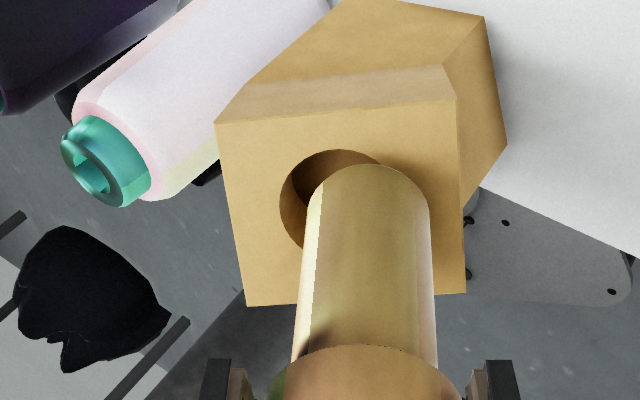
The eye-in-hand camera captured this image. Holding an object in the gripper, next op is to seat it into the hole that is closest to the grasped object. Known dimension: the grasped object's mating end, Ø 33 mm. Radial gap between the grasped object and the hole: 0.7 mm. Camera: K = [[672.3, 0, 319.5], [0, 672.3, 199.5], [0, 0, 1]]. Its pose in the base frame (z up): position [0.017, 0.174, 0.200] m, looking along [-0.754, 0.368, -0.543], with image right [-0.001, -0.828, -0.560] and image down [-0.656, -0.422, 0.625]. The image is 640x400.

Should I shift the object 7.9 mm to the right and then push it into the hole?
No. That move goes the wrong way. Tilt the object's back end 10 degrees nearer to the camera, pivoting on its leading end. Shift the object 7.9 mm to the left. Then guide it straight in.
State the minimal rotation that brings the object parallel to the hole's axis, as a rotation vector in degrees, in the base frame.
[0, 8, 5]
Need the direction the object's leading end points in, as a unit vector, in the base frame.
[-0.29, 0.47, -0.83]
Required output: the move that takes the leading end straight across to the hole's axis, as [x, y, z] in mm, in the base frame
[-0.3, 6.8, 3.9]
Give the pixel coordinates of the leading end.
x=368, y=213
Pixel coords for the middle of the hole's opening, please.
x=340, y=207
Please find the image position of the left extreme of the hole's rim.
x=279, y=202
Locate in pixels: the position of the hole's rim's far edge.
x=336, y=262
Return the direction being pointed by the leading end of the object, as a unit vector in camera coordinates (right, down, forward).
[0.07, -0.53, 0.85]
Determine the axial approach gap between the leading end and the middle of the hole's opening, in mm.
3.3 mm
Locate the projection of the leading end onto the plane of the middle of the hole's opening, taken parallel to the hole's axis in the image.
x=368, y=208
